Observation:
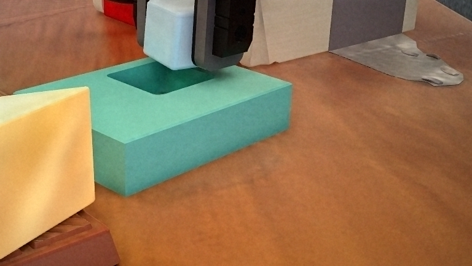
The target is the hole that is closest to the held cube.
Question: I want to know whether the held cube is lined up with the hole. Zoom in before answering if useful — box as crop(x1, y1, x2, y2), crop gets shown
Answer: crop(20, 0, 260, 240)
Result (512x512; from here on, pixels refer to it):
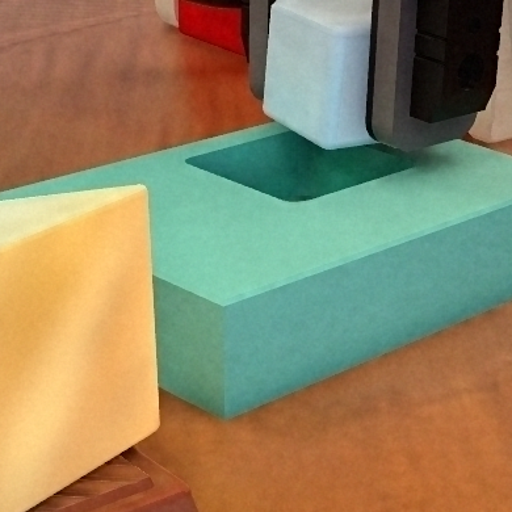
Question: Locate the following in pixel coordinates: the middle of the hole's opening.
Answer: (300, 162)
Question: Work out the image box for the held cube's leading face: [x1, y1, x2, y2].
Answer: [258, 99, 451, 153]
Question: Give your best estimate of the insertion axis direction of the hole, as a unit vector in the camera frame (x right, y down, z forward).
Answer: [-0.05, 0.92, 0.39]
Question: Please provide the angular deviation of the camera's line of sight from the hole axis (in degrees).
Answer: 71
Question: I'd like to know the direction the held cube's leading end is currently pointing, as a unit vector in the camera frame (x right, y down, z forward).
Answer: [-0.06, 0.92, 0.38]
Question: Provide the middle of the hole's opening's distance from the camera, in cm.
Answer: 29.2 cm
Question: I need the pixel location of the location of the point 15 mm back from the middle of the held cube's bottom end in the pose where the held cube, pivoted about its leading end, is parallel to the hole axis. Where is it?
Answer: (355, 44)
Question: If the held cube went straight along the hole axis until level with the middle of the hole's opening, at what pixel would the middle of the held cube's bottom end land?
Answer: (353, 147)
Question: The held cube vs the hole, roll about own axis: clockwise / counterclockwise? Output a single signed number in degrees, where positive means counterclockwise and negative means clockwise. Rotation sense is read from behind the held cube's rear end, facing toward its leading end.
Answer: -14
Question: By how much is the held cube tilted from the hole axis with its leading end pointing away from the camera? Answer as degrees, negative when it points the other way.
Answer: 0
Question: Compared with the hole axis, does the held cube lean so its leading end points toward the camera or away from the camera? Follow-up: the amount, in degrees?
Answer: 0 degrees
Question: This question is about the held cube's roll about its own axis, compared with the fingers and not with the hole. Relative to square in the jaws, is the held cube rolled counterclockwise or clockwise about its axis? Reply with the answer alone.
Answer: clockwise
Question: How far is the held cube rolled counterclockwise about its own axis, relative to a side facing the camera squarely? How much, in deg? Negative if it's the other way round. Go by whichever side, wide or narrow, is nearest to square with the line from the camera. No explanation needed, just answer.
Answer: 31
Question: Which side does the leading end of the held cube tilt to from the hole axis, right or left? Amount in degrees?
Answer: 1 degree left
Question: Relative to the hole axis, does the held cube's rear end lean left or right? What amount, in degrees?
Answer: 1 degree right
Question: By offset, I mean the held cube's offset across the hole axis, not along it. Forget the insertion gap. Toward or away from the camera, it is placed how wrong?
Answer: Too far away from the camera
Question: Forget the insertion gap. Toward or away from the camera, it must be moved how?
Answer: Toward the camera
